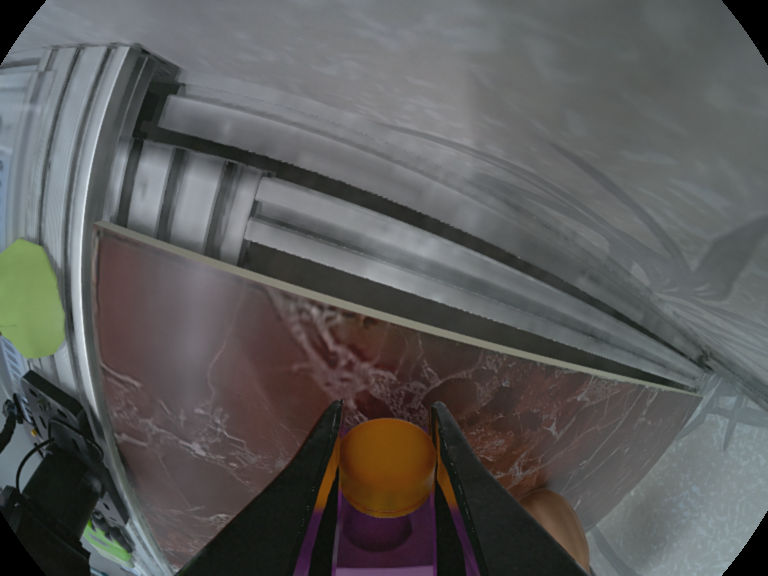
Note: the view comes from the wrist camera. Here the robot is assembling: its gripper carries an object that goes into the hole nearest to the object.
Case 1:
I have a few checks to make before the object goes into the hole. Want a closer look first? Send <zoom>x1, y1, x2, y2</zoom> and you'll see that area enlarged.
<zoom>300, 376, 500, 576</zoom>
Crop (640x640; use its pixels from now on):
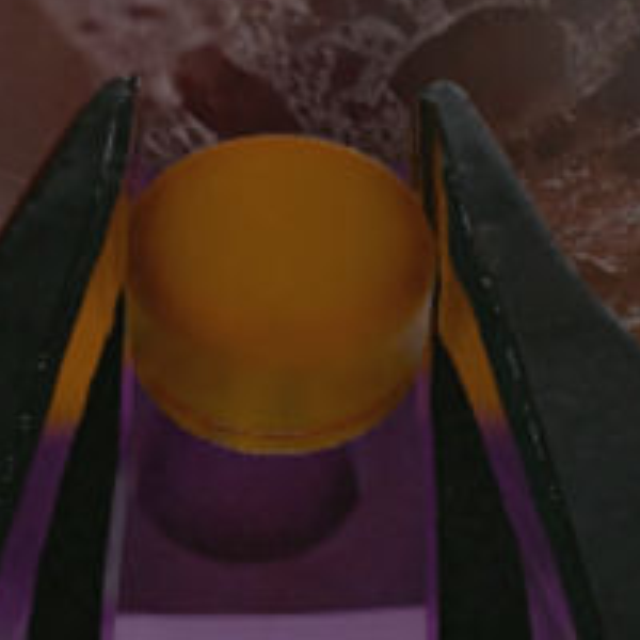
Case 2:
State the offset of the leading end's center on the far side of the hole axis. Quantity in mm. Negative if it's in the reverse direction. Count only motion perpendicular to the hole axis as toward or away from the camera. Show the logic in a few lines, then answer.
Leading end at (277, 335), hole at (246, 462)
Gap along the axis ≈ 38.4 mm
Pushed straight in, it lands at (273, 484)
Its miss has a component of 21.8 px towards the camera
Scale that way ≈ 6.15 px/mm
Offset = 21.8 / 6.15 = 3.5 mm
Answer: -3.5
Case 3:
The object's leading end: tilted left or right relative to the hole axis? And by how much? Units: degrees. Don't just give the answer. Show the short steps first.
Leading end at (277, 335)
10 mm back along its center line: (278, 278)
If it were straight, that would be at (278, 280)
The difference has a component of 0.3 px right
At about 10.28 px/mm, that's 0.3 / 10.28 = 0.0 mm
Its tail end leans asin(0.0 / 10) = 0° that way
Answer: 0°
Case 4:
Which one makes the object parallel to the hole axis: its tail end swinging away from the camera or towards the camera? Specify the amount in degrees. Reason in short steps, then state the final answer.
Leading end at (277, 335)
10 mm back along its center line: (278, 278)
If it were straight, that would be at (278, 280)
The difference has a component of 2.0 px away from the camera
At about 7.73 px/mm, that's 2.0 / 7.73 = 0.3 mm
Its tail end leans asin(0.3 / 10) = 2° that way, so its leading end points towards the camera
Answer: towards, 2°
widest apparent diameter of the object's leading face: 292 px
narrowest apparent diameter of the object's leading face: 221 px
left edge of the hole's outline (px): (128, 458)
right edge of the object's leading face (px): (421, 331)
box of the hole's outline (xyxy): [128, 371, 364, 563]
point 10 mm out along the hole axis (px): (245, 429)
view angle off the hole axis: 27°
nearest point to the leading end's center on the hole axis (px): (243, 309)
